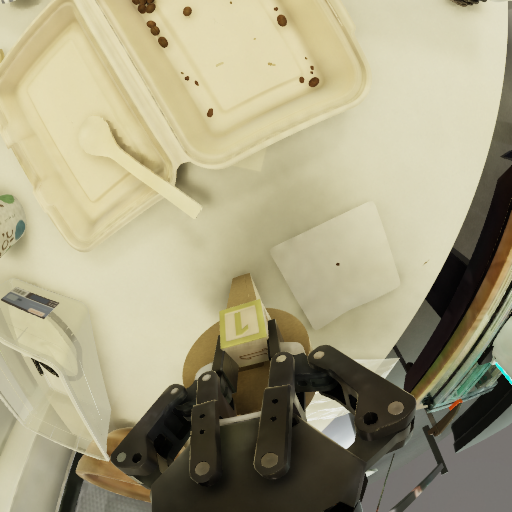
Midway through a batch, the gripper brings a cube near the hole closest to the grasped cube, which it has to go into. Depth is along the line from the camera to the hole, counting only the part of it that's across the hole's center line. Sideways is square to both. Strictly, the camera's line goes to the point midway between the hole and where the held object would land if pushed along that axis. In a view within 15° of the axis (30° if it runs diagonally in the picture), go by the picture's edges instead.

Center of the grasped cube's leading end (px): [256, 344]
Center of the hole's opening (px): [241, 353]
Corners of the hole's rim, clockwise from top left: [222, 342], [260, 332], [264, 366], [220, 376]
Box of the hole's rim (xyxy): [220, 332, 264, 376]
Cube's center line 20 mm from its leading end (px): [247, 330]
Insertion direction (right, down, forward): [0.33, 0.83, 0.46]
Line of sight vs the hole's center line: 45 degrees
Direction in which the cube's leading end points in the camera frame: [0.31, 0.72, 0.62]
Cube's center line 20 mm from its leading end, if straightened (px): [246, 325]
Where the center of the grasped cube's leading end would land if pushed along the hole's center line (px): [258, 348]
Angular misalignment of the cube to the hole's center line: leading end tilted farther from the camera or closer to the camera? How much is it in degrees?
11 degrees farther
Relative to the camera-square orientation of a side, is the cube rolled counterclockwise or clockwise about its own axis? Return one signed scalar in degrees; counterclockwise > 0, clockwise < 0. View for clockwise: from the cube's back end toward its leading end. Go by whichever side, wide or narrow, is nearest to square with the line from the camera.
-21
